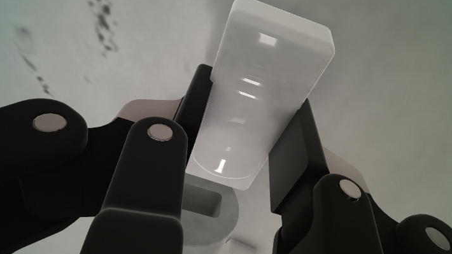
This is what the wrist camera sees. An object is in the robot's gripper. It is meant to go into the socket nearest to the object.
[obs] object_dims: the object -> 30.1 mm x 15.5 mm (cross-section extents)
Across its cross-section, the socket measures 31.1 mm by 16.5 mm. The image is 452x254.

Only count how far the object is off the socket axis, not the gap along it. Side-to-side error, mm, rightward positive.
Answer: 5 mm
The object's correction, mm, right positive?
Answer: -5 mm
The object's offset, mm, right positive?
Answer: 5 mm
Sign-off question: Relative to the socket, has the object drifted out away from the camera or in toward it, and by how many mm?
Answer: In toward the camera, 5 mm
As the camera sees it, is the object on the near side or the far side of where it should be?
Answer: the near side
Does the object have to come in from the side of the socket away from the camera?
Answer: No
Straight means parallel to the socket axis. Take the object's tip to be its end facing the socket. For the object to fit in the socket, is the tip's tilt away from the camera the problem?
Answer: Yes
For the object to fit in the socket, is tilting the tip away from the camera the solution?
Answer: No
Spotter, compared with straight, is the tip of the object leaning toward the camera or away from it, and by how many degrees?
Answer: Away from the camera, 6.6°
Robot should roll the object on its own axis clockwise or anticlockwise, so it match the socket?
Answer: anticlockwise
